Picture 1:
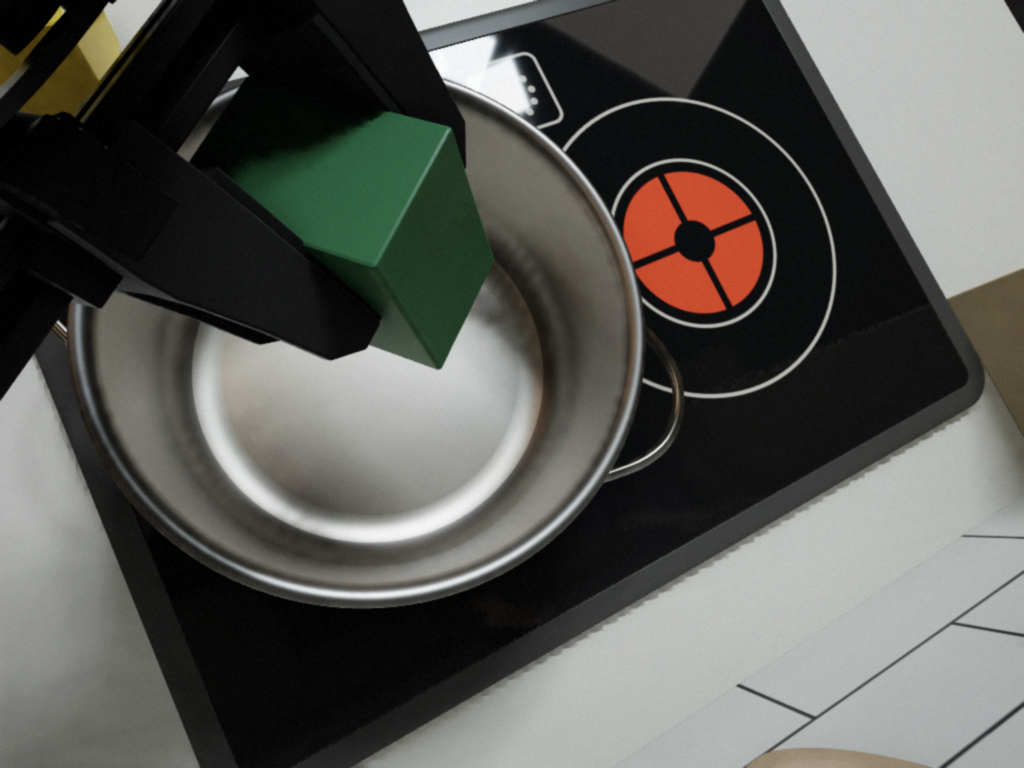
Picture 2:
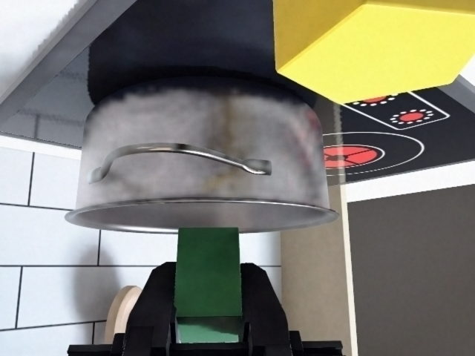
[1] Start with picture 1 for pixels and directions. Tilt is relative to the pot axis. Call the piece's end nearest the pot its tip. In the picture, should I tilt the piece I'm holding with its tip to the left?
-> Yes
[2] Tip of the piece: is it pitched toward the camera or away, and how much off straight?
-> Toward, 8°
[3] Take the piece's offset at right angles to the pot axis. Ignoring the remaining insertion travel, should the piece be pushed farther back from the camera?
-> No.
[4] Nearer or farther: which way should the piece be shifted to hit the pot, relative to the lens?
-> Nearer
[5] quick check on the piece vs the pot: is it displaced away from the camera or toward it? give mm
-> away from the camera, 2.0 mm
